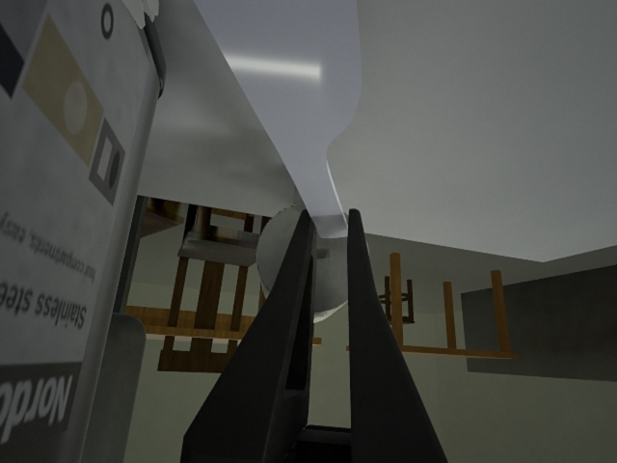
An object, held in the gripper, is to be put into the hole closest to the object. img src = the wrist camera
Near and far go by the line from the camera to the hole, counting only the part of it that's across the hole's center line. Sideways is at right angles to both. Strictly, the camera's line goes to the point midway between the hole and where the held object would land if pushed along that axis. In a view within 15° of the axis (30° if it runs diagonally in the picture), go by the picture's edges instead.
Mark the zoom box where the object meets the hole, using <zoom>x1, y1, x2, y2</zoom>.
<zoom>260, 190, 360, 290</zoom>
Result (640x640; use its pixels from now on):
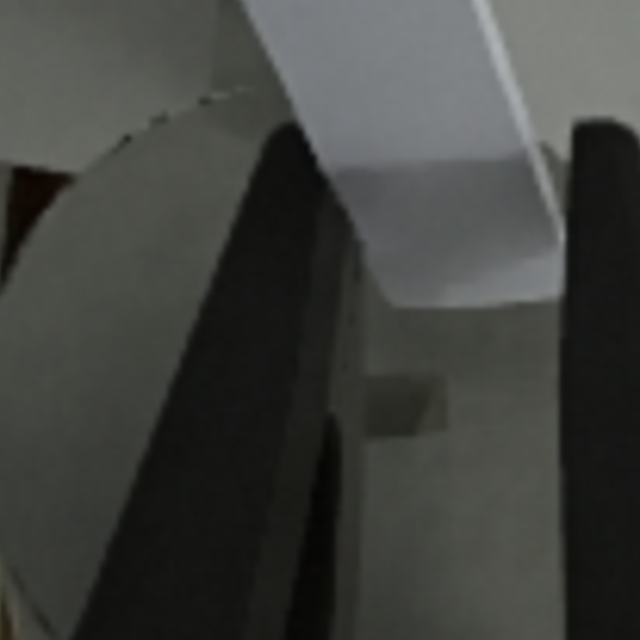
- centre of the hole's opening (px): (343, 408)
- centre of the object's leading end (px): (483, 293)
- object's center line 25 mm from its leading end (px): (455, 195)
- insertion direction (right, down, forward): [-0.08, 0.32, 0.94]
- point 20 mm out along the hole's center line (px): (372, 322)
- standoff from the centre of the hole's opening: 8 mm
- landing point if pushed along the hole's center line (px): (467, 327)
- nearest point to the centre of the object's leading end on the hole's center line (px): (353, 378)
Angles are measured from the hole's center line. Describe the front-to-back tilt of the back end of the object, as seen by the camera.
Leaning toward the camera
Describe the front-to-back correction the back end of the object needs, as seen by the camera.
Leaning away from the camera
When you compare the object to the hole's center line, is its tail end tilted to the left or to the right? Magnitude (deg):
left, 9.1°
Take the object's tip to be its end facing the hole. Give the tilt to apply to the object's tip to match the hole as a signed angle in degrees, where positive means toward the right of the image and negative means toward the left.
-9.1°
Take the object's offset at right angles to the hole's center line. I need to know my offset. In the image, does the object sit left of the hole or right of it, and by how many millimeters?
Right of it, 6 mm
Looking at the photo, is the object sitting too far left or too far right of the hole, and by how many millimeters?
Too far right, 6 mm
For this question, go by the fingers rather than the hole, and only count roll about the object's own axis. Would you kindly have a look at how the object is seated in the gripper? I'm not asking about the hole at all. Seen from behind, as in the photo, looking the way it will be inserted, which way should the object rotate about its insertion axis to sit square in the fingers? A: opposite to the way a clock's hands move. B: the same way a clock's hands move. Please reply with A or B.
B
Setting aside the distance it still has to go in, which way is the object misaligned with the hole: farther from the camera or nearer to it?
Farther
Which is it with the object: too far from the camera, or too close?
Too far from the camera, 9 mm.
